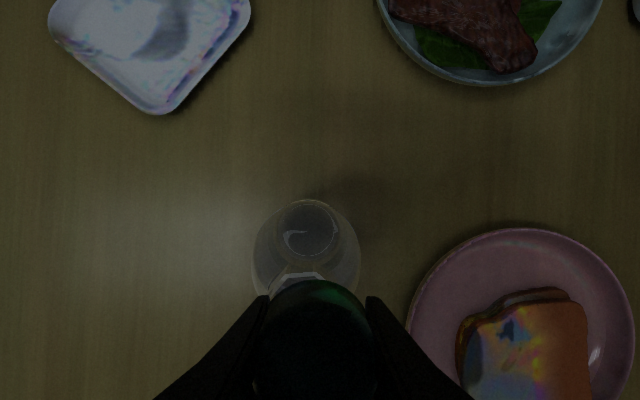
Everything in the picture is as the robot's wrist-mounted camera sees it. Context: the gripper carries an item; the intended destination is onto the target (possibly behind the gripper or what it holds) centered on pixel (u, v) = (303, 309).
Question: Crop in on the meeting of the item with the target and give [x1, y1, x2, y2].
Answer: [210, 220, 390, 400]
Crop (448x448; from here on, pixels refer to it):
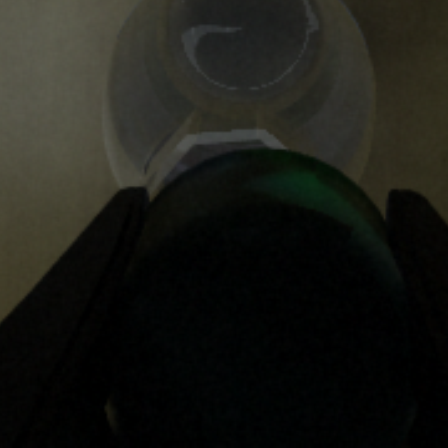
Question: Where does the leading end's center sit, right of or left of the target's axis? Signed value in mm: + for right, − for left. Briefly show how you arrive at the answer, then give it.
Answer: Leading end at (261, 287), target at (232, 222)
Gap along the axis ≈ 11.2 mm
Pushed straight on, it lands at (260, 249)
Its miss has a component of 28.6 px right
Scale that way ≈ 7.89 px/mm
Offset = 28.6 / 7.89 = 3.6 mm
Answer: 3.6
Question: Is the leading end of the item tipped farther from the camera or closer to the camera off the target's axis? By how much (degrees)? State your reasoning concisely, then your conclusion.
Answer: If it were straight, the item would be seen about 24° from end-on
It's seen about 23° from end-on
Its rear end leans 24 - 23 = 1° closer to the camera, so its leading end points farther from the camera
Answer: farther, 1 deg
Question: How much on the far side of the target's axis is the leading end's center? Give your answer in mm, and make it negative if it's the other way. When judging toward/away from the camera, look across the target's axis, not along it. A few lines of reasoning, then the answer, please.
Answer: Leading end at (261, 287), target at (232, 222)
Gap along the axis ≈ 11.2 mm
Pushed straight on, it lands at (260, 249)
Its miss has a component of 27.5 px farther from the camera
Scale that way ≈ 7.82 px/mm
Offset = 27.5 / 7.82 = 3.5 mm
Answer: 3.5
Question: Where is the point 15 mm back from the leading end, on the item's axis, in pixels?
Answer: (262, 354)
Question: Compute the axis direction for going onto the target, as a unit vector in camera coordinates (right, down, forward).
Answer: [-0.03, -0.02, 1.00]
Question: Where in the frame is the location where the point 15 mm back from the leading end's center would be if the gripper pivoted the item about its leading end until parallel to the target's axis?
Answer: (263, 356)
